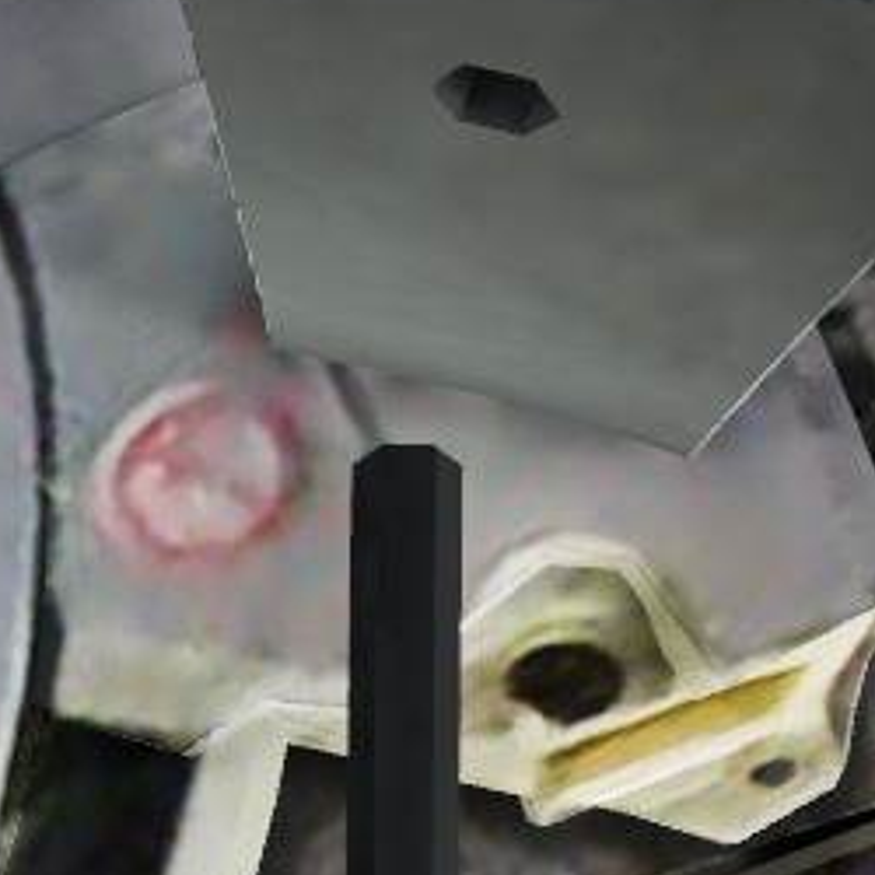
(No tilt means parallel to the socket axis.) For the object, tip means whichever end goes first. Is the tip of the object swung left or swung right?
It's swung left.
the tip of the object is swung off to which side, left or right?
left
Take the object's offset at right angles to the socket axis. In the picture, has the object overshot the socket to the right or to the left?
It has overshot to the right.
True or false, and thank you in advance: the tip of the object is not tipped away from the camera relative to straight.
False
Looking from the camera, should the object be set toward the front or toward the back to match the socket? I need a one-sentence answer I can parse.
It should be set toward the front.
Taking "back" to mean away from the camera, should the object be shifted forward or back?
forward
